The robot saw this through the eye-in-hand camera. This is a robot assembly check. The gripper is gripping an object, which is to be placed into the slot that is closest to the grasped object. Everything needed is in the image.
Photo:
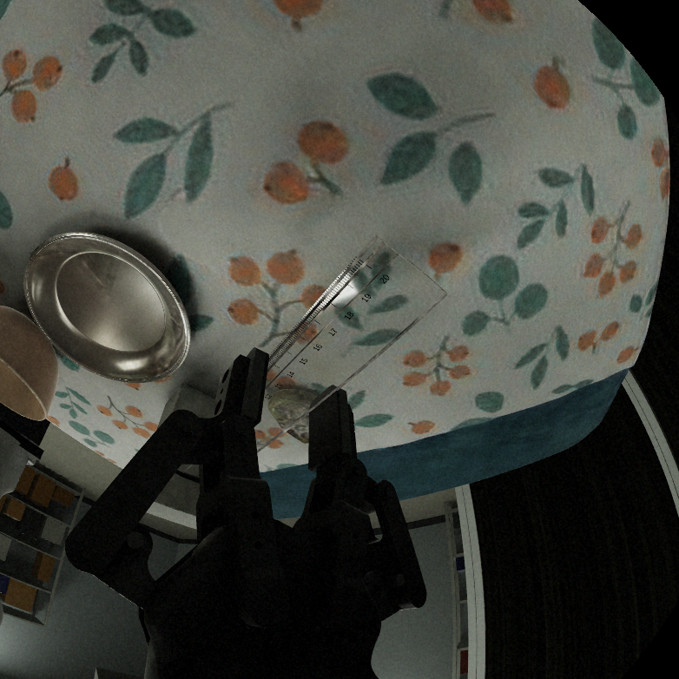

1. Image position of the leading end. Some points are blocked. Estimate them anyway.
x=194, y=476
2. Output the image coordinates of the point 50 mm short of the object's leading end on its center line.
x=218, y=453
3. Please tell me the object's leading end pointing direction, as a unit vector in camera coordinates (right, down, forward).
[-0.50, 0.57, 0.65]
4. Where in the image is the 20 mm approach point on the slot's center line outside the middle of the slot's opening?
x=203, y=471
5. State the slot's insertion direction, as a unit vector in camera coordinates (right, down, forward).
[-0.58, 0.52, 0.63]
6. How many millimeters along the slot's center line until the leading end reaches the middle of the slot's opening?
4.2 mm
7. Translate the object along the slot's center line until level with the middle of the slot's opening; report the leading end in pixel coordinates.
x=192, y=477
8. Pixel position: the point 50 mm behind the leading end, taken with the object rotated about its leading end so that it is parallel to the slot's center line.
x=224, y=457
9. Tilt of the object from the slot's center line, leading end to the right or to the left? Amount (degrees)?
Right, 5 degrees
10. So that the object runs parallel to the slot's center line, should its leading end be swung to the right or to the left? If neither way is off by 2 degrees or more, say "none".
Left
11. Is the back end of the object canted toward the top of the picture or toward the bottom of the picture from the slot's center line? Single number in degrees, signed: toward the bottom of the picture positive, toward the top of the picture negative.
-2
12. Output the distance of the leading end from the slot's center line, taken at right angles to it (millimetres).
0.4 mm
